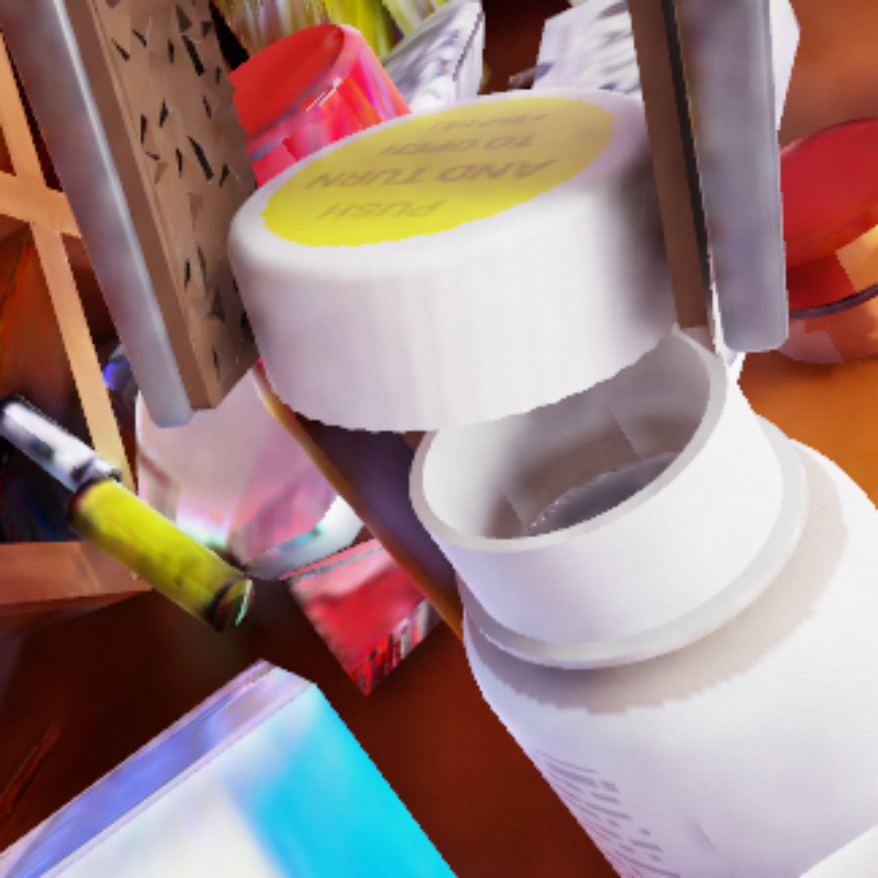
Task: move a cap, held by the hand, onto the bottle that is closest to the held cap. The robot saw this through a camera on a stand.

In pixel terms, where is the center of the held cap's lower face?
(466, 319)

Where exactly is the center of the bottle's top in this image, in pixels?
(556, 428)

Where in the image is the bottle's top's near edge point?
(617, 520)

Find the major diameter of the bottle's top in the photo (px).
344 px

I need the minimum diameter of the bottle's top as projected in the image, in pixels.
195 px

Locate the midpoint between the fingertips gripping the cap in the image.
(456, 324)

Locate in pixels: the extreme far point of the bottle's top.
(509, 354)

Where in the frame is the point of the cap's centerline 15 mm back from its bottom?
(429, 167)

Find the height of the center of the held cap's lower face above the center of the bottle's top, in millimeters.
14.7 mm

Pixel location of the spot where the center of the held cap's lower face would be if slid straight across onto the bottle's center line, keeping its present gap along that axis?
(485, 314)

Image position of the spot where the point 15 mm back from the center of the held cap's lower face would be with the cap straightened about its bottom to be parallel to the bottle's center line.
(384, 192)

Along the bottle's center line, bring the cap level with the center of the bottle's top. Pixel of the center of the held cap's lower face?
(538, 431)

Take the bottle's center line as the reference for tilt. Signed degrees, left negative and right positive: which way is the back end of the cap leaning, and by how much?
+17°

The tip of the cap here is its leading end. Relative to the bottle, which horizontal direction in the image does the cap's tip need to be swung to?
Right

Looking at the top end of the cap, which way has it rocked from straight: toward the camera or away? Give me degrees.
Away from the camera, 3°

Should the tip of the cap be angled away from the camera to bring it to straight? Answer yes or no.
yes
